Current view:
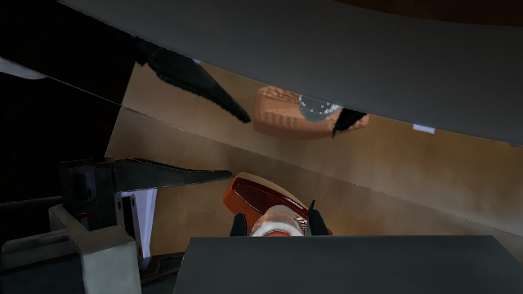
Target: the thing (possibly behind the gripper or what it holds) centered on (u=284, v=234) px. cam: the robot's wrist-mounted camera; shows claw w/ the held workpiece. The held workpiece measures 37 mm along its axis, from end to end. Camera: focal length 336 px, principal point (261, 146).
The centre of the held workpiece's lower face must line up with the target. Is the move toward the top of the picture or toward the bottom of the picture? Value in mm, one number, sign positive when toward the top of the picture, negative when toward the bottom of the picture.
0.2

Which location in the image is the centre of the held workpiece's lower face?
(276, 236)

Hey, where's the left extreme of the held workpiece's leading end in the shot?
(251, 236)

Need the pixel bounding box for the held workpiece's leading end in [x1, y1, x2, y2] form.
[251, 211, 301, 261]

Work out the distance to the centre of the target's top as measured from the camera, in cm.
16.2 cm

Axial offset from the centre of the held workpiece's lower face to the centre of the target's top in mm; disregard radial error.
Can't tell exactly when looking along the axis: probably 0 to 18 mm. A look from the side would settle it.

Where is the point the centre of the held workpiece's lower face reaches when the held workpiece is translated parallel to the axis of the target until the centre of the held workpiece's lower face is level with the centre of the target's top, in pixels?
(275, 235)

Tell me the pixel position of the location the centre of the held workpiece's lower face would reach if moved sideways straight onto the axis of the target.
(285, 236)
